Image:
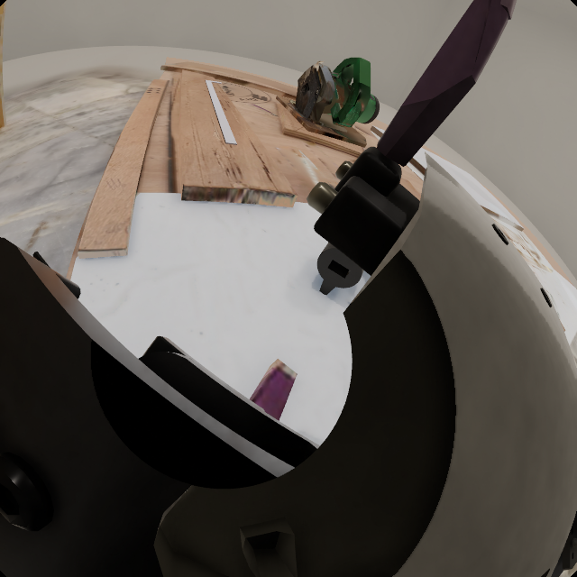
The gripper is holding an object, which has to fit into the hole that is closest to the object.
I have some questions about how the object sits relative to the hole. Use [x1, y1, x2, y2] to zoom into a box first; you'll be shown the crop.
[150, 210, 420, 480]
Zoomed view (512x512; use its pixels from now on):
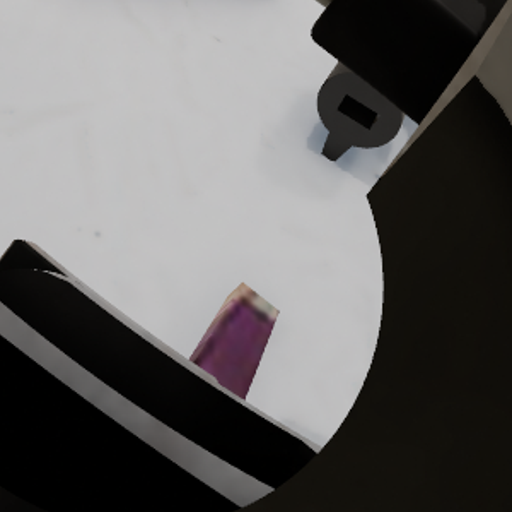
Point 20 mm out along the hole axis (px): (344, 138)
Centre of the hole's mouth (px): (358, 112)
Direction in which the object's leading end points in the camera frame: [0.32, -0.46, 0.83]
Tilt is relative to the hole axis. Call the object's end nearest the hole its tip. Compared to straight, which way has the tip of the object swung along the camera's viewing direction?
Away from the camera
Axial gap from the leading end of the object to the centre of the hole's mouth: 106.9 mm
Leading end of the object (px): (253, 302)
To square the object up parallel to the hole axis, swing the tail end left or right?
Left
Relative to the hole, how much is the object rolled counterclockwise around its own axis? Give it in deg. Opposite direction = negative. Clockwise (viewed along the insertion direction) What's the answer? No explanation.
-8.2
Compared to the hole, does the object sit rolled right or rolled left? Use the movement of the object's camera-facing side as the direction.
Right
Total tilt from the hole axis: 12.2 degrees
